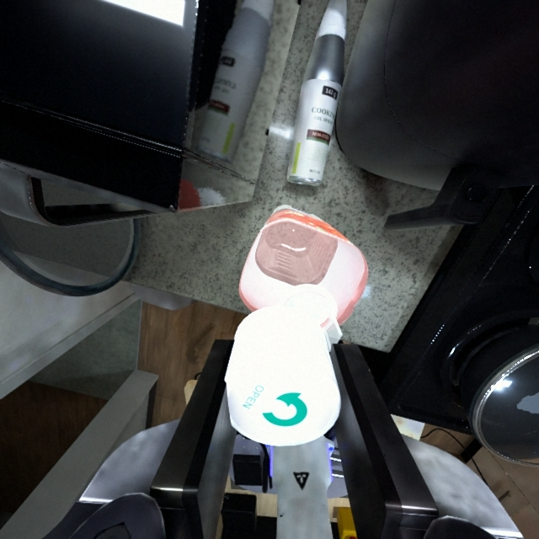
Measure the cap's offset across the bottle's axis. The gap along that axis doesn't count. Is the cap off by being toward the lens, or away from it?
Toward the lens, 13 mm.
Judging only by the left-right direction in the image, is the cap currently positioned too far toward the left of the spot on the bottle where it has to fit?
Yes
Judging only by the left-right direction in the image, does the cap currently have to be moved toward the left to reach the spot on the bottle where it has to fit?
No
